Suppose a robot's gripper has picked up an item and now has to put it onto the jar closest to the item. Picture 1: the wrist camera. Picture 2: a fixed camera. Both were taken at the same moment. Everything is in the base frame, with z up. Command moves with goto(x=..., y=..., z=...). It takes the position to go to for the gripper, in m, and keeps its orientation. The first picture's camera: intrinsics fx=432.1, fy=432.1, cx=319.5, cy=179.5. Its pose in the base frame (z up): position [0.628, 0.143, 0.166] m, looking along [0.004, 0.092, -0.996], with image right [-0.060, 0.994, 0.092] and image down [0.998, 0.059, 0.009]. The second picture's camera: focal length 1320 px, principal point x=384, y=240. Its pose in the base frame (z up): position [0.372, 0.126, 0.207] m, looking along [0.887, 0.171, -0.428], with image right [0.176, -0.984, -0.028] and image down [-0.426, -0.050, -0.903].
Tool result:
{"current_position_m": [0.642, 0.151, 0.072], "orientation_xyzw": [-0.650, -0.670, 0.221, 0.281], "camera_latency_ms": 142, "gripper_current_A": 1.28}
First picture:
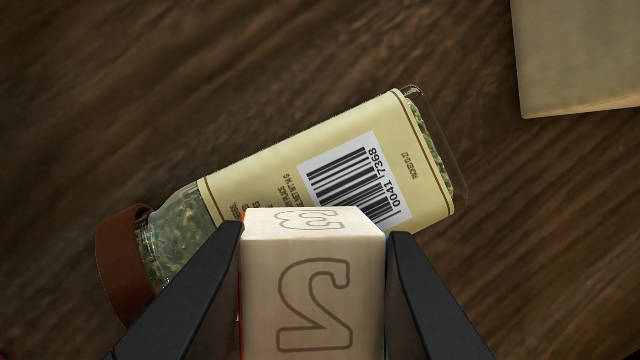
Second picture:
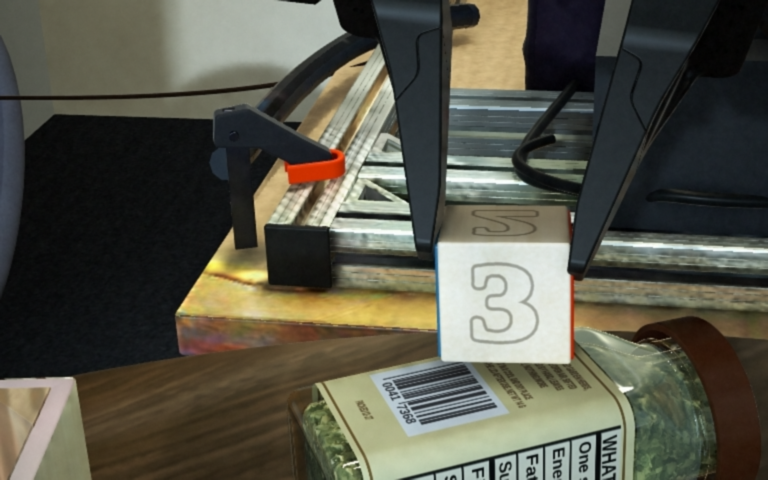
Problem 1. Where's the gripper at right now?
[0.642, 0.151, 0.072]
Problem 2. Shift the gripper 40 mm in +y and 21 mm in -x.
goto(x=0.621, y=0.191, z=0.072)
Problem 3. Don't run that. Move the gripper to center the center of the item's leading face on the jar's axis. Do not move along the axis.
goto(x=0.629, y=0.151, z=0.072)
